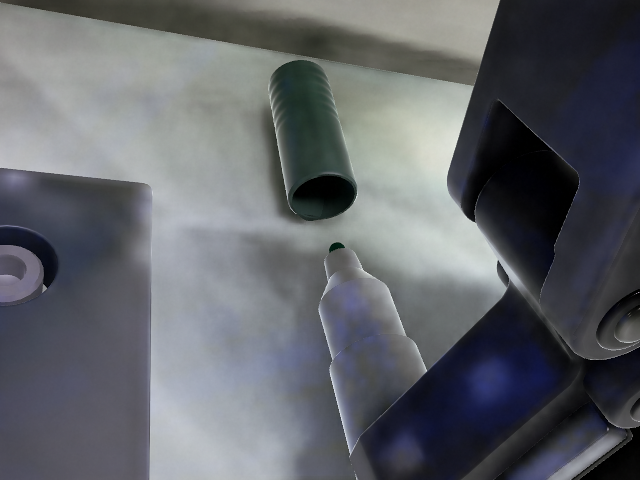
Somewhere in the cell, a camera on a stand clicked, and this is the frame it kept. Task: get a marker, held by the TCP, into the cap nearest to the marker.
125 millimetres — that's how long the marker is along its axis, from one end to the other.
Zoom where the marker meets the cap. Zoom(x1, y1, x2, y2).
zoom(160, 130, 450, 420)
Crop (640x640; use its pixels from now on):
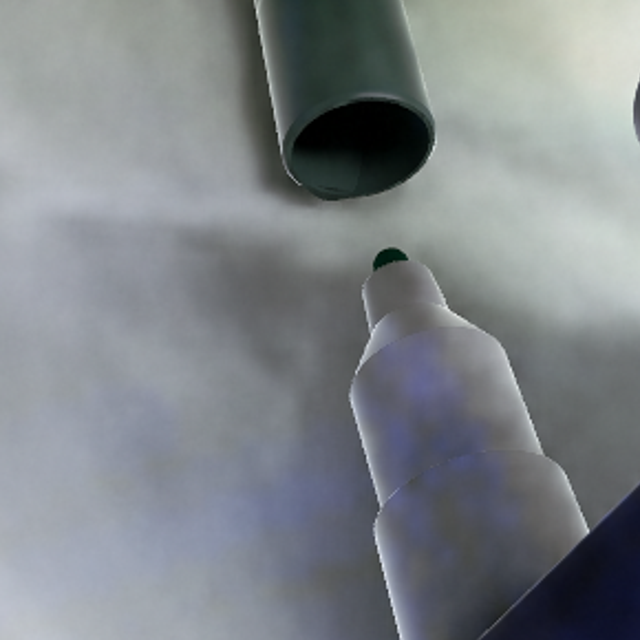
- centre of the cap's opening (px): (360, 149)
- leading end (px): (387, 253)
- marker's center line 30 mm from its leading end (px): (470, 506)
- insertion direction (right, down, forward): [-0.16, -0.78, 0.60]
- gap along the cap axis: 17 mm
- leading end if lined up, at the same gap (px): (388, 273)
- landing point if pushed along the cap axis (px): (359, 129)
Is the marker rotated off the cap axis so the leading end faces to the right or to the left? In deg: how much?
left, 4.2 degrees
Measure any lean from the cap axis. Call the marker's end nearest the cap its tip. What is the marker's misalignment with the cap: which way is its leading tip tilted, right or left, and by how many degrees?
Left, 4.2 degrees
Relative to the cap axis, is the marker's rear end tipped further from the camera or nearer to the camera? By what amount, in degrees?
nearer, 4.0 degrees
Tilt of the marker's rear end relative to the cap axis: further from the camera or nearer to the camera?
nearer
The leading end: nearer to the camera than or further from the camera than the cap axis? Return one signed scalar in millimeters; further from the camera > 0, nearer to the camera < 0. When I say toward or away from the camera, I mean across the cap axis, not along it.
-3
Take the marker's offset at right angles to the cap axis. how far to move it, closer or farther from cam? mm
farther, 3 mm
